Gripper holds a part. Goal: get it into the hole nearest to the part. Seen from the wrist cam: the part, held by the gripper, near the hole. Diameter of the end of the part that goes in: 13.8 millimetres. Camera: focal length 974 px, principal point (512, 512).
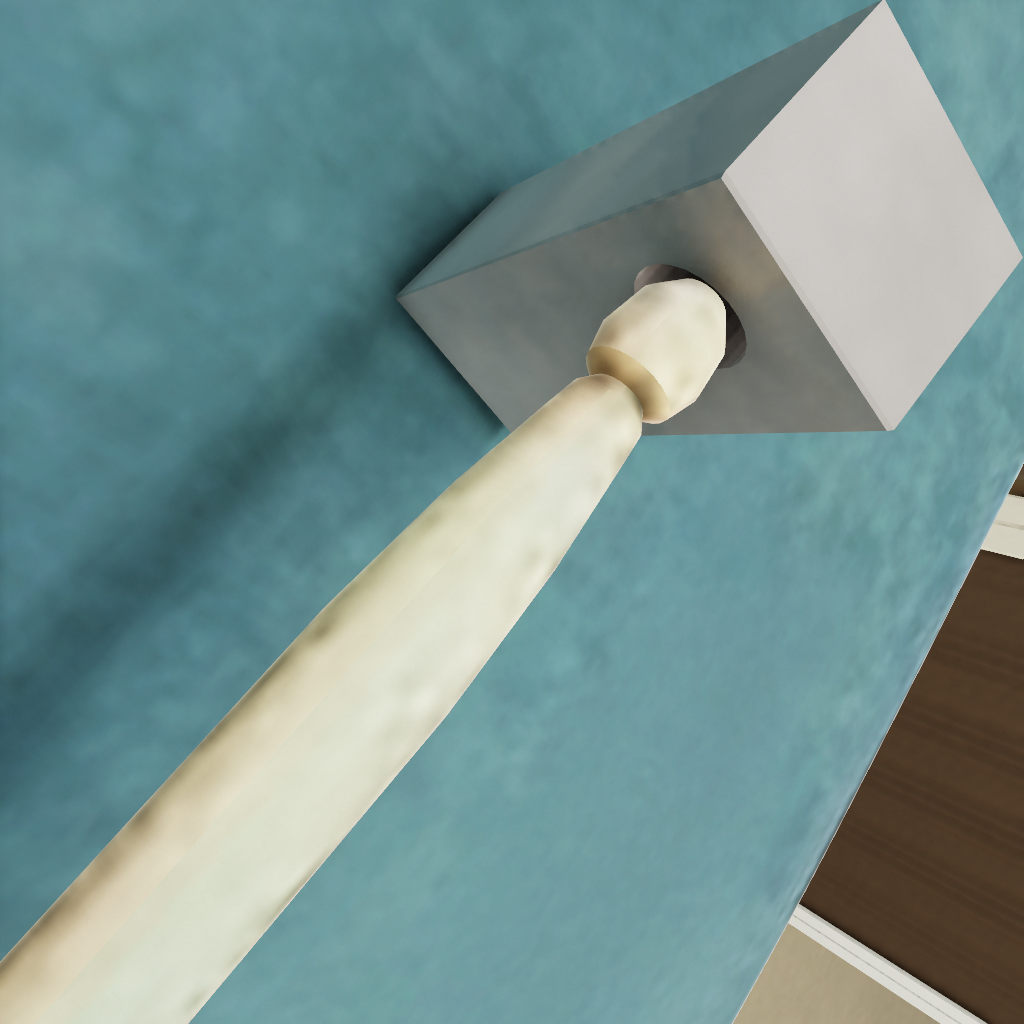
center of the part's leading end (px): (708, 292)
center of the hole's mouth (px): (688, 318)
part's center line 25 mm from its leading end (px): (578, 441)
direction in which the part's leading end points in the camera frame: [0.63, -0.72, 0.30]
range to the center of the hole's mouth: 12.7 cm
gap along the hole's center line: 1.1 mm
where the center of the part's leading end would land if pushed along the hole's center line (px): (714, 286)
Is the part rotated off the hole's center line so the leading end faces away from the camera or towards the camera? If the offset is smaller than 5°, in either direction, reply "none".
none
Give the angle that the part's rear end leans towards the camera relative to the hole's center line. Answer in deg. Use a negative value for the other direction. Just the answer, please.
1
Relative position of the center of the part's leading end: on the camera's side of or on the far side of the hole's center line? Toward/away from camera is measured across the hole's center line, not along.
camera's side
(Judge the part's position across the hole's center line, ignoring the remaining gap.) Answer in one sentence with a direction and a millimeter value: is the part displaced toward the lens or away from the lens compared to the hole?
It is displaced 8.7 mm toward the lens.
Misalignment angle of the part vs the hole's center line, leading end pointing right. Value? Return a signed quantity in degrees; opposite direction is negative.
0
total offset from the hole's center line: 8.7 mm
